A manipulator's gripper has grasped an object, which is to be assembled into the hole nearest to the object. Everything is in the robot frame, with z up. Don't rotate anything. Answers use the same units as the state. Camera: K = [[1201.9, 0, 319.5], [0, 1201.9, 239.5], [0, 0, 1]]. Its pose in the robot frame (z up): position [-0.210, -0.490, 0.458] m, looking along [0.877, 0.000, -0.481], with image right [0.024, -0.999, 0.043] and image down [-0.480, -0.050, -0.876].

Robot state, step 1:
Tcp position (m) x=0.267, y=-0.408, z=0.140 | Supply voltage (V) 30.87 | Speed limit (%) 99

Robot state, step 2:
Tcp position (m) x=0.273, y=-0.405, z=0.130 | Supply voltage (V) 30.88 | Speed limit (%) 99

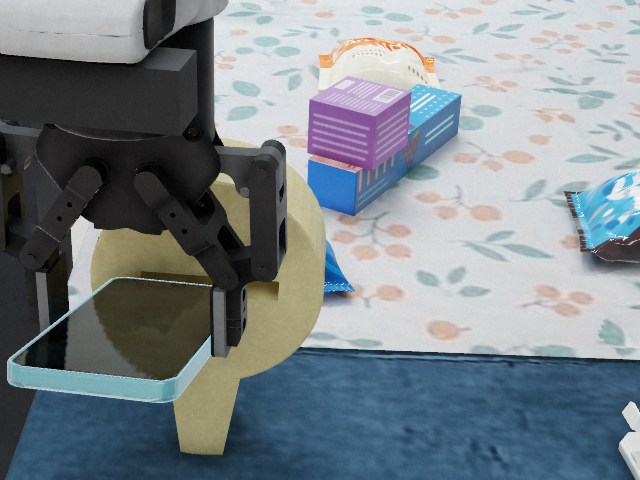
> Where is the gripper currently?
x=0.273, y=-0.405, z=0.130

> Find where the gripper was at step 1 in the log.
x=0.267, y=-0.408, z=0.140

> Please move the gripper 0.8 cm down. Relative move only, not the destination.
x=0.000, y=0.000, z=-0.008

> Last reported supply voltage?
30.88 V

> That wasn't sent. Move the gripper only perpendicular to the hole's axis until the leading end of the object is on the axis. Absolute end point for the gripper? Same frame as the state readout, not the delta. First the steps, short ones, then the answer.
Now at x=0.273, y=-0.405, z=0.130
Move by x=0.000, y=-0.013, z=0.000
x: 0.273 + 0.000 = 0.273
y: -0.405 - 0.013 = -0.418
z: 0.130 + 0.000 = 0.130
Final answer: x=0.273, y=-0.418, z=0.130
